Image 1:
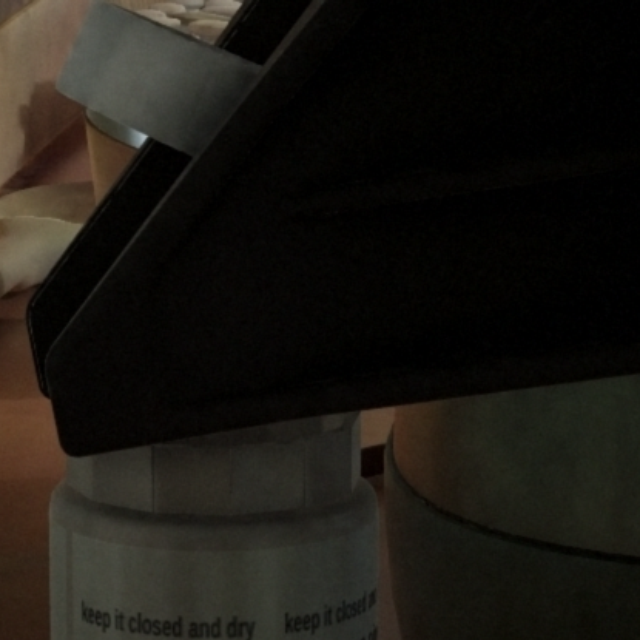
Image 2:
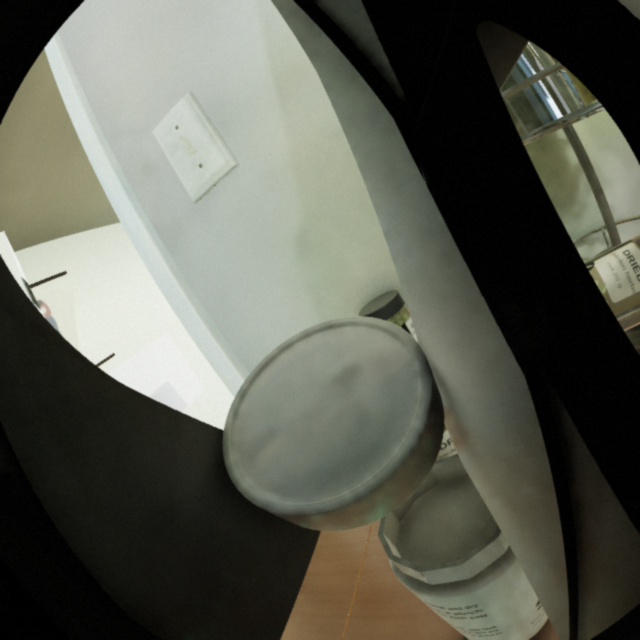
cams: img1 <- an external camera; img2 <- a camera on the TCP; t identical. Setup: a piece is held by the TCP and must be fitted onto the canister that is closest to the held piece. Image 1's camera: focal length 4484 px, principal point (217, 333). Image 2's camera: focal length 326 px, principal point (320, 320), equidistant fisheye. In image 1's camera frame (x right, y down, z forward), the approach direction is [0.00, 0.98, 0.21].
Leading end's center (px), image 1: (215, 158)
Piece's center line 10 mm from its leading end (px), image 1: (249, 80)
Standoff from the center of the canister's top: 3.3 cm

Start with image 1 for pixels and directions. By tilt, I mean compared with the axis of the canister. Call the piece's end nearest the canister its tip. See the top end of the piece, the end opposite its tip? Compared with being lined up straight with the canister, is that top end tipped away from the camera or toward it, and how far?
Away from the camera, 7 degrees.

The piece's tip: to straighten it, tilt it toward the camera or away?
Away, by 7°.
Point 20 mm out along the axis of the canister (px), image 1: (213, 253)
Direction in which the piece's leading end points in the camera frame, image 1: [-0.40, 0.91, 0.07]

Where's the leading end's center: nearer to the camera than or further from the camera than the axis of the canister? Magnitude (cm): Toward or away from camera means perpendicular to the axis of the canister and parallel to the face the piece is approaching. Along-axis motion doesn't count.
Nearer, 0.9 cm

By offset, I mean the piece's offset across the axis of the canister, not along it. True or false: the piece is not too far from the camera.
True

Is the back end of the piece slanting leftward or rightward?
It slants rightward.
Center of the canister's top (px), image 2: (443, 506)
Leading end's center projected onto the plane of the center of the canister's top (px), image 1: (216, 432)

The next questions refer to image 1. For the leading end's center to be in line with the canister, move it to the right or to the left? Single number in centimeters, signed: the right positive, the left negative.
0.0
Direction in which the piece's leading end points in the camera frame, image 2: [0.46, 0.69, 0.56]
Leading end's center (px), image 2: (341, 430)
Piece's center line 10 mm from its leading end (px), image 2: (318, 405)
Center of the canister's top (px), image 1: (213, 415)
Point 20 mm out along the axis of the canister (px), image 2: (410, 456)
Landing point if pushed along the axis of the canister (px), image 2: (408, 520)
